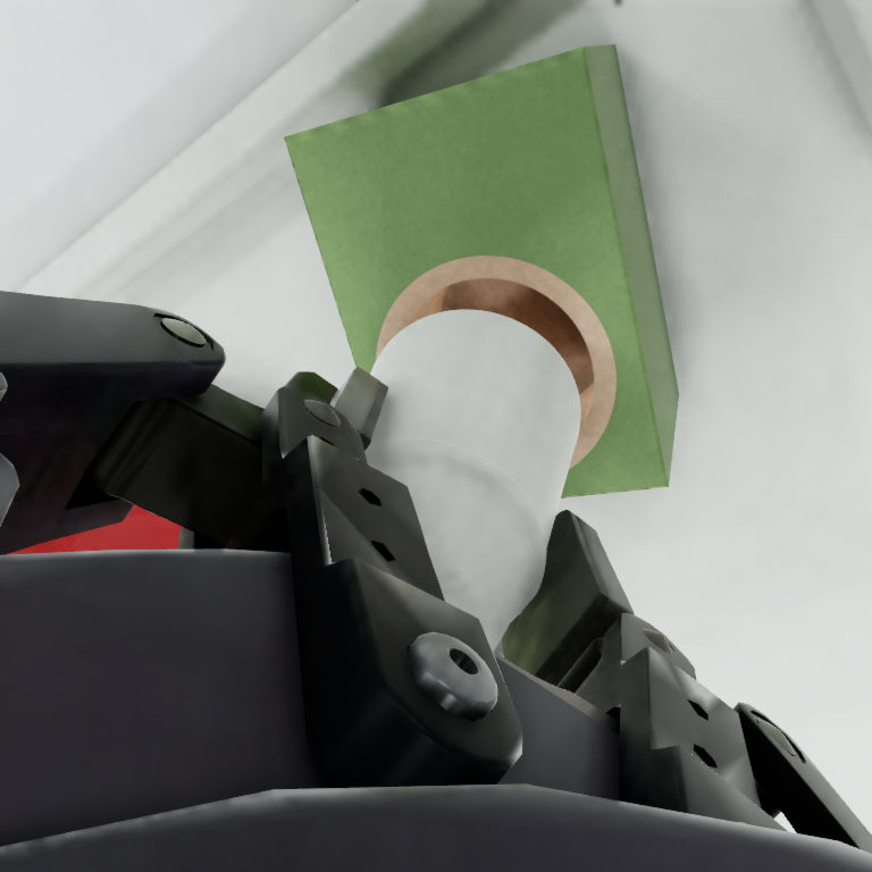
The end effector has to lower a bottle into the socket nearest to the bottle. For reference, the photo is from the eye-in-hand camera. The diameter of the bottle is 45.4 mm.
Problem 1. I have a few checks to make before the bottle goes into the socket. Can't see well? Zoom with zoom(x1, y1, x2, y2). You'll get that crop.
zoom(200, 110, 670, 580)
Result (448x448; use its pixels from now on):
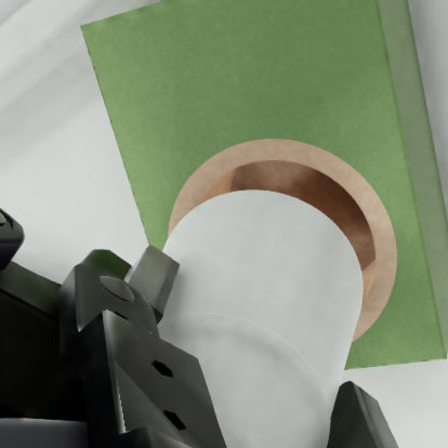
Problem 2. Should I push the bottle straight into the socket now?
Not yet. Tilt the bottle's back end 5° left and 5° toward the top of the picture, pivoting on its leading end. Then push it straight in.
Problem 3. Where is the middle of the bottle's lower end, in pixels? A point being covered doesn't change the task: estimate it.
(260, 284)
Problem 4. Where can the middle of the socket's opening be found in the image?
(277, 255)
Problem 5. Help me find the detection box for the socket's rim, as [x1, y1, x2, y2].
[186, 160, 375, 342]
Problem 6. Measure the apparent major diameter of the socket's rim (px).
194 px
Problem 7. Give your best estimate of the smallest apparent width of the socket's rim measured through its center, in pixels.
176 px
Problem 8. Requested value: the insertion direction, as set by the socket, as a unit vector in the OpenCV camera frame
[0.29, -0.41, 0.87]
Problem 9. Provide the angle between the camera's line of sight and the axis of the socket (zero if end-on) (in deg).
25°
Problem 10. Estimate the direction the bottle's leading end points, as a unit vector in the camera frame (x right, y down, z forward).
[0.20, -0.49, 0.85]
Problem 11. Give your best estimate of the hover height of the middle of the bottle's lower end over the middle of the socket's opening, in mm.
18 mm
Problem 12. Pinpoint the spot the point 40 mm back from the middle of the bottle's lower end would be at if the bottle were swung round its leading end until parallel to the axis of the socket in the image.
(204, 369)
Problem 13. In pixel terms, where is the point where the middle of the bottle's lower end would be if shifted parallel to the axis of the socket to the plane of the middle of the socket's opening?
(278, 257)
